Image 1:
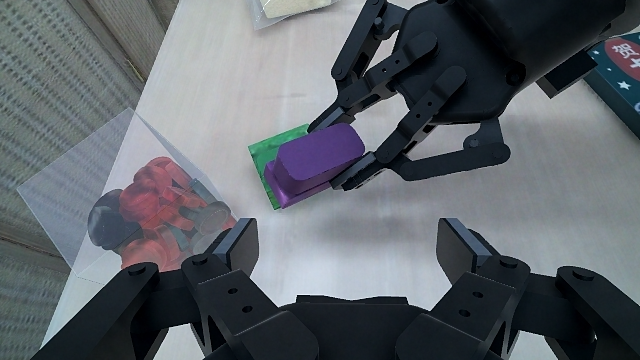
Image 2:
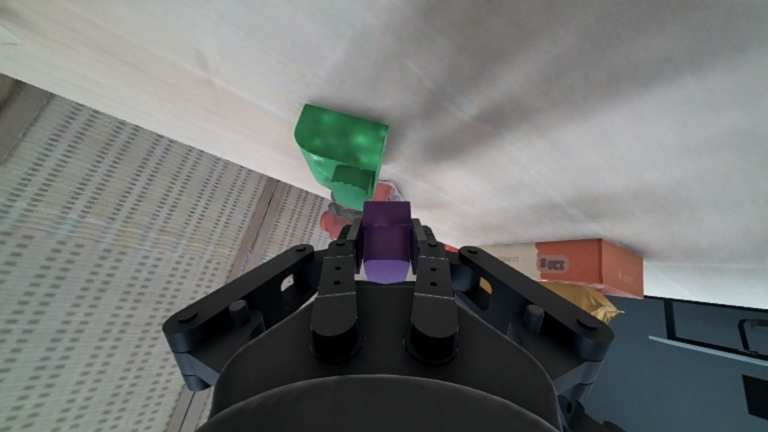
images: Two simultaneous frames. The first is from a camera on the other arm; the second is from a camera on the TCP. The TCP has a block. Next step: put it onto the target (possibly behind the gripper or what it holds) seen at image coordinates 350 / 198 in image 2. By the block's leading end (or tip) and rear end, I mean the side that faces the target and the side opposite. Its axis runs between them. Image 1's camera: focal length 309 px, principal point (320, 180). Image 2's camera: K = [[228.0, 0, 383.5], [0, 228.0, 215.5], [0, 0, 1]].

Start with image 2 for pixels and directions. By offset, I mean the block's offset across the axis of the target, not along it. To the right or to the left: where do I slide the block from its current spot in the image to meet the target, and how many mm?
To the left, 32.6 mm
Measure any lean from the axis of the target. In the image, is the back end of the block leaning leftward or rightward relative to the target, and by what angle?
Rightward, 10°
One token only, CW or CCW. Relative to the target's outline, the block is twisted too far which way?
CCW
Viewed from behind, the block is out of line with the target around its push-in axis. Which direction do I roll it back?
Clockwise
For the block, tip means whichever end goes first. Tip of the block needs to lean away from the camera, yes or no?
No
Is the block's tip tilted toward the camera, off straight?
No.
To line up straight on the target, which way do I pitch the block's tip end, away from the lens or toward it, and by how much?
Toward the lens, 17°
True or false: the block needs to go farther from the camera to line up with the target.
True
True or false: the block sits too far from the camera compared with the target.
False
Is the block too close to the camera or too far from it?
Too close
